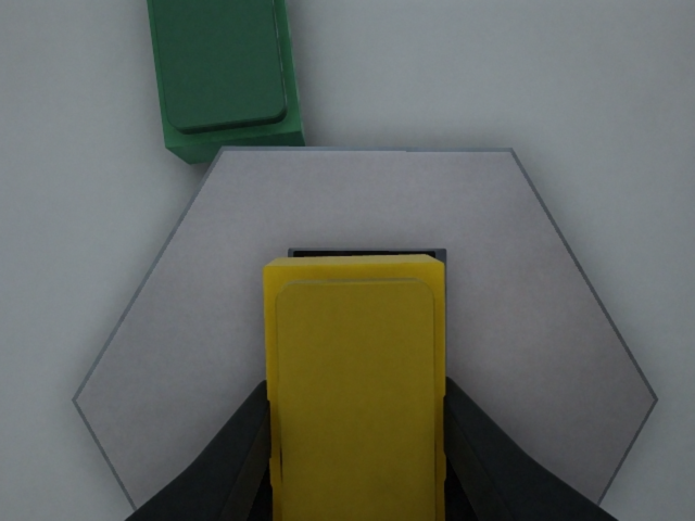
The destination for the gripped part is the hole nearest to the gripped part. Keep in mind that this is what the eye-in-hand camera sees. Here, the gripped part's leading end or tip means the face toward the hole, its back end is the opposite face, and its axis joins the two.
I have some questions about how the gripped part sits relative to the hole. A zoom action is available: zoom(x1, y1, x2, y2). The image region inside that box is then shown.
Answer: zoom(90, 121, 490, 521)
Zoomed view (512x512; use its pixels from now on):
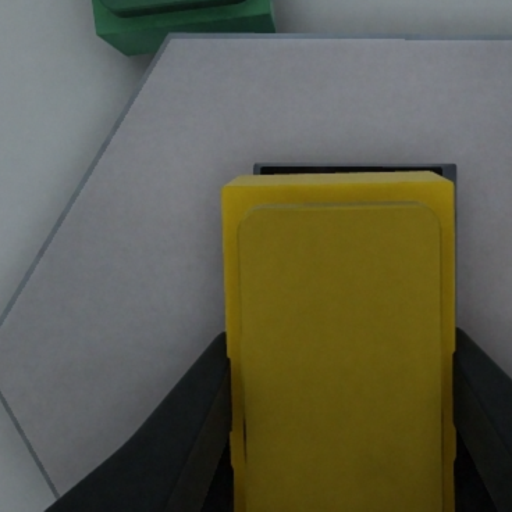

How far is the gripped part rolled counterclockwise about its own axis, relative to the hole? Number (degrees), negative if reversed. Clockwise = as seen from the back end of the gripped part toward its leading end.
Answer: +1

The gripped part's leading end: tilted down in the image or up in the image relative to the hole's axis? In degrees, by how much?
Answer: up, 6°

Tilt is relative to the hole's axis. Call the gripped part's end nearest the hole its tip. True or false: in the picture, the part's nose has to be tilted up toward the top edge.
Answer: False

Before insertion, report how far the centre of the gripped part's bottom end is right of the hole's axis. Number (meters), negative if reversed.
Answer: -0.003

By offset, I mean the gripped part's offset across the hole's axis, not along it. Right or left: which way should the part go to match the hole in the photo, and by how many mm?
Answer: Right, 3 mm
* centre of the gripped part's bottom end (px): (339, 363)
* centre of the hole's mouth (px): (355, 357)
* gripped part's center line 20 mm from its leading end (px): (342, 413)
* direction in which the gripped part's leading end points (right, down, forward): [-0.01, -0.09, 1.00]
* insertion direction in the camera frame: [-0.01, 0.02, 1.00]

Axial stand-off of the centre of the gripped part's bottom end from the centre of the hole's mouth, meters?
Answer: Hard to tell when looking along the axis: roughly 0.002 to 0.016 m. A look from the side would help.
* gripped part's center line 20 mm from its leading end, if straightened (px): (343, 398)
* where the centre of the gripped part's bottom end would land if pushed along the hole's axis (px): (338, 357)
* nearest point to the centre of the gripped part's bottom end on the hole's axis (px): (356, 363)
